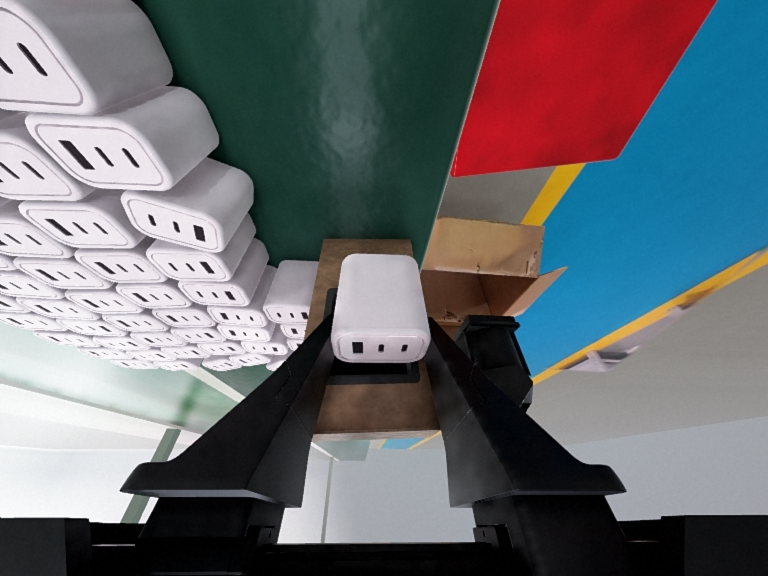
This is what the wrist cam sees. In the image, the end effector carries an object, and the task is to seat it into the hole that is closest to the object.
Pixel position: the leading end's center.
(378, 321)
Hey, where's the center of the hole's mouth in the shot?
(368, 329)
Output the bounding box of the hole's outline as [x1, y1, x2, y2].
[322, 293, 411, 375]
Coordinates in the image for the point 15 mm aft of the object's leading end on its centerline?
(380, 305)
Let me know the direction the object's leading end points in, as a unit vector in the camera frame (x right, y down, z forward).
[-0.06, 0.68, 0.73]
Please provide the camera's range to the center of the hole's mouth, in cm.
14.6 cm
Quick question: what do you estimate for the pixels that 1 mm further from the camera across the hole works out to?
1.4
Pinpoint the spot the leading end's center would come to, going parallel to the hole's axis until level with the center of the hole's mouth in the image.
(378, 329)
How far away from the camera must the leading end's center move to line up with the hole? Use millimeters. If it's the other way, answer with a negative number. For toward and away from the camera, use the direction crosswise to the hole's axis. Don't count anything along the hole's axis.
0.6
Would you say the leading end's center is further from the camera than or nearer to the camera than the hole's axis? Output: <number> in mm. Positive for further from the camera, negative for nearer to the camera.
-0.6
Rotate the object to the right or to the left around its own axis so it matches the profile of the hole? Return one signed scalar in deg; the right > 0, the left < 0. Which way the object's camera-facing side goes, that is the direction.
1
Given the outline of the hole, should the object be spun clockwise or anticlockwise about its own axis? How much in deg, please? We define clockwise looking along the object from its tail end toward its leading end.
1 degree anticlockwise
